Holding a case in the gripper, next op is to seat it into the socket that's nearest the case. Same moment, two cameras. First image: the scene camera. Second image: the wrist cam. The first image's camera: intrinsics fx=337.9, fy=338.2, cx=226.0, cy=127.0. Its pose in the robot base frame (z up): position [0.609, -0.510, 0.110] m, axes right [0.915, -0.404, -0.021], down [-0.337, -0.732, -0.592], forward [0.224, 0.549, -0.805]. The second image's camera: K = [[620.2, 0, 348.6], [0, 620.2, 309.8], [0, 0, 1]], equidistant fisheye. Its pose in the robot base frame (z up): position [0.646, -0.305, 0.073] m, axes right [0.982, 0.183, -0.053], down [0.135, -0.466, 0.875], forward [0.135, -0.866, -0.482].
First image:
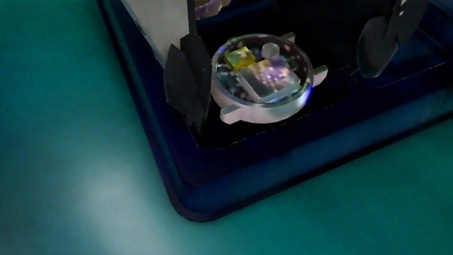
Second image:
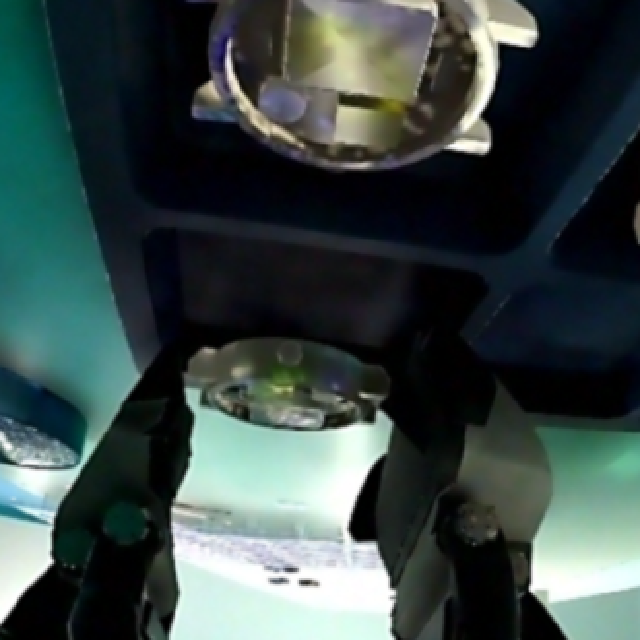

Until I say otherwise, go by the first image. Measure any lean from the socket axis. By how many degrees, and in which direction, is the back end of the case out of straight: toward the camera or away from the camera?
2°, toward the camera
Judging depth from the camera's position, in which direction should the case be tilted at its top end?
Away from the camera's position
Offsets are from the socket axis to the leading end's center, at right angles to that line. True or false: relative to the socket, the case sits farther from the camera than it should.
False
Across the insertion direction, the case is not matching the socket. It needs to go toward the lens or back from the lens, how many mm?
Back from the lens, 12.4 mm.
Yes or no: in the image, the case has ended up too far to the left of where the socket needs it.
No
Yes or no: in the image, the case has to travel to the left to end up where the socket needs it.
Yes
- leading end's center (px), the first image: [259, 86]
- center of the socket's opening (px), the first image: [244, 66]
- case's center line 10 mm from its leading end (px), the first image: [261, 66]
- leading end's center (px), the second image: [290, 367]
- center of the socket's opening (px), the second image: [301, 332]
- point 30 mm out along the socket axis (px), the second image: [287, 472]
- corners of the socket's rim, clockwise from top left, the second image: [139, 223], [498, 276], [404, 399], [167, 369]
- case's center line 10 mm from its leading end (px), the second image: [286, 409]
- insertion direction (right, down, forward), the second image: [0.05, -0.87, 0.48]
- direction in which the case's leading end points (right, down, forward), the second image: [0.06, -0.89, 0.45]
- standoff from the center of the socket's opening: 2.3 mm
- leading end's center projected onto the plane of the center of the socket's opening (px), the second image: [291, 358]
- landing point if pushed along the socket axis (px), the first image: [259, 90]
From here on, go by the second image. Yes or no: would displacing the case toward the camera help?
Yes
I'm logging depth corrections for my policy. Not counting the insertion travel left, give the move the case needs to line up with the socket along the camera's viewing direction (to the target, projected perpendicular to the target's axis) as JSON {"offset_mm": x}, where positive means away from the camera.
{"offset_mm": -13.8}
